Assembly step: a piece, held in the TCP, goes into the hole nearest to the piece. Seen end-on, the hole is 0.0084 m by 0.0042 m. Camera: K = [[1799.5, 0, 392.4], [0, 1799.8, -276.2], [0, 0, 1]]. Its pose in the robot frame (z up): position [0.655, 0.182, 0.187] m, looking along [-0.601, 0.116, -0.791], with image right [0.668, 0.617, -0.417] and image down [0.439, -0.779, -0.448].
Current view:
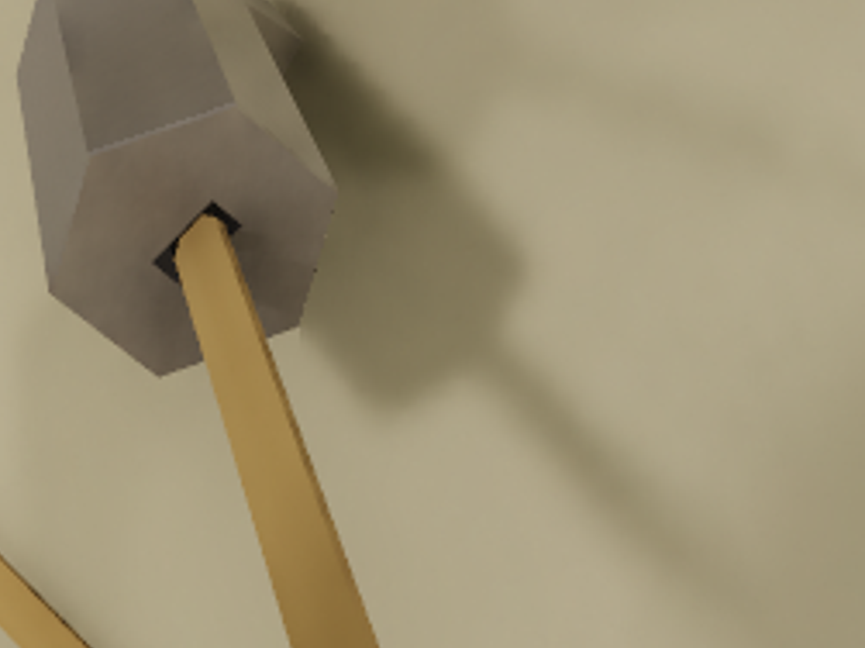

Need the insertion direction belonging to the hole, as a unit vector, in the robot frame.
[-0.83, 0.11, -0.54]
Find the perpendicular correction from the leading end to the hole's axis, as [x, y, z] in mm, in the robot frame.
[0.8, -1.4, -1.5]
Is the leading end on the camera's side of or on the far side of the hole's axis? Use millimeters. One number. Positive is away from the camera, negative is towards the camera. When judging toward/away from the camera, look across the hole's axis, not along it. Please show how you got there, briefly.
Leading end at (195,230), hole at (197,244)
Gap along the axis ≈ 1.4 mm
Pushed straight in, it lands at (193,223)
Its miss has a component of 20.1 px towards the camera
Scale that way ≈ 9.23 px/mm
Offset = 20.1 / 9.23 = 2.2 mm
Answer: -2.2
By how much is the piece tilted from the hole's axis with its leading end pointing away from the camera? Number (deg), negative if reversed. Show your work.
If it were straight, the piece would be seen about 29° from end-on
It's seen about 29° from end-on
Its rear end leans 29 - 29 = 0°
Answer: 0
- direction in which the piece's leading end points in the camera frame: [-0.26, -0.20, 0.94]
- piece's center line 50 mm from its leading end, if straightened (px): (305,570)
